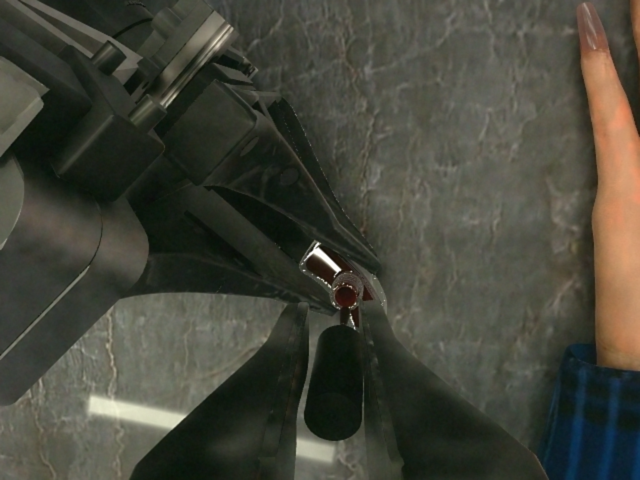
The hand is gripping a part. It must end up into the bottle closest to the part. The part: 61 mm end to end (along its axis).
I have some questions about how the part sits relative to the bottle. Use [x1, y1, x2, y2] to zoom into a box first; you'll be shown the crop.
[300, 270, 400, 370]
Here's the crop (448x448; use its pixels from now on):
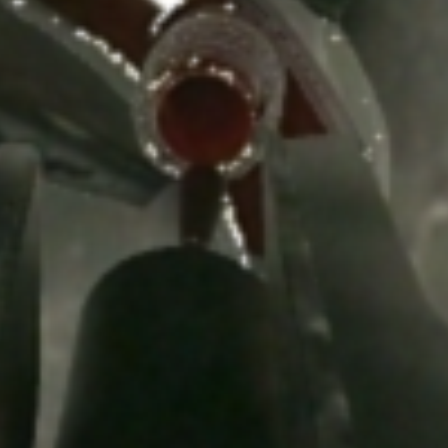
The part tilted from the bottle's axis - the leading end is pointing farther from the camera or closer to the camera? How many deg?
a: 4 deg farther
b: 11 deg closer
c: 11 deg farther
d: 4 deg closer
b
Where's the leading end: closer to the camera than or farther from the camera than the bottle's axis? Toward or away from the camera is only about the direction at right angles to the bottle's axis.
farther
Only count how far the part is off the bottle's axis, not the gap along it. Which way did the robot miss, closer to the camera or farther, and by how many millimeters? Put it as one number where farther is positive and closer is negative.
+5 mm
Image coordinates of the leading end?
(204, 179)
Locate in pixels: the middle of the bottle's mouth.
(204, 119)
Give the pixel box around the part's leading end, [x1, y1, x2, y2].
[180, 157, 228, 200]
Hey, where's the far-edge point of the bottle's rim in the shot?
(197, 163)
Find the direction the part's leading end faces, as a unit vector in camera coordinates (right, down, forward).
[0.09, -0.34, 0.94]
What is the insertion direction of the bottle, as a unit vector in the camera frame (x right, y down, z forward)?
[0.09, -0.16, 0.98]
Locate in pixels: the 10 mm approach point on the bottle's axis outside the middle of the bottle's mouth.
(198, 154)
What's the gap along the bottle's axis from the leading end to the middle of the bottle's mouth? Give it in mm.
1 mm
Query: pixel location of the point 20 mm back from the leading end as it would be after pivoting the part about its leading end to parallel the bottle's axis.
(192, 258)
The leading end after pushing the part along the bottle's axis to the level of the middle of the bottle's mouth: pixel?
(204, 175)
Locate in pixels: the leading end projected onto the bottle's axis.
(203, 123)
